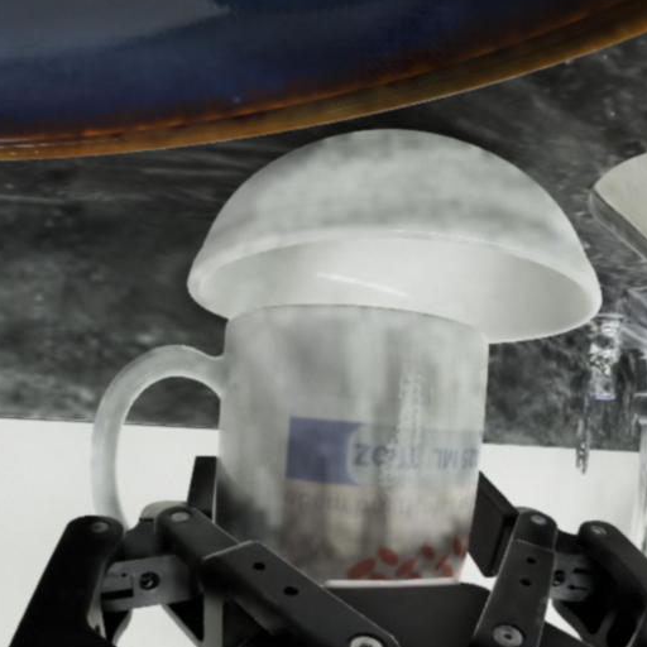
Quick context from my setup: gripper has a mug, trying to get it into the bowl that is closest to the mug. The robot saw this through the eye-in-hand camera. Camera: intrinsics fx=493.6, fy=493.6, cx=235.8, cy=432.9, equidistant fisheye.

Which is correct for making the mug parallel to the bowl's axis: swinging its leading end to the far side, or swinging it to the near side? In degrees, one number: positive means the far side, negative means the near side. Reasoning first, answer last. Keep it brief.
If it were straight, the mug would be seen about 79° from end-on
It's seen about 81° from end-on
Its rear end leans 81 - 79 = 2° to the far side, so its leading end points to the near side
Final answer: 2

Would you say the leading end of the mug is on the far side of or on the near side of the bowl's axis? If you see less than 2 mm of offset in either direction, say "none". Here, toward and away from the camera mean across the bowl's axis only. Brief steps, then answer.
Leading end at (357, 330), bowl at (394, 310)
Gap along the axis ≈ 11.1 mm
Pushed straight in, it lands at (358, 296)
Its miss has a component of 12.4 px to the near side
Scale that way ≈ 0.73 px/mm
Offset = 12.4 / 0.73 = 17.0 mm
Final answer: near side

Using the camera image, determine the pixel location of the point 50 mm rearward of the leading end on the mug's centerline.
(345, 489)

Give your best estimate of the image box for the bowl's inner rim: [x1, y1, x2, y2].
[199, 239, 589, 344]

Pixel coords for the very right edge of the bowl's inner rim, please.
(575, 325)

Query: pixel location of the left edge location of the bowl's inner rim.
(209, 306)

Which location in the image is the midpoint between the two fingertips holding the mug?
(334, 475)

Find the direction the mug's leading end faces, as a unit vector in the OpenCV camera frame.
[0.07, -1.00, -0.07]

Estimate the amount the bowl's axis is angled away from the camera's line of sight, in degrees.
77°
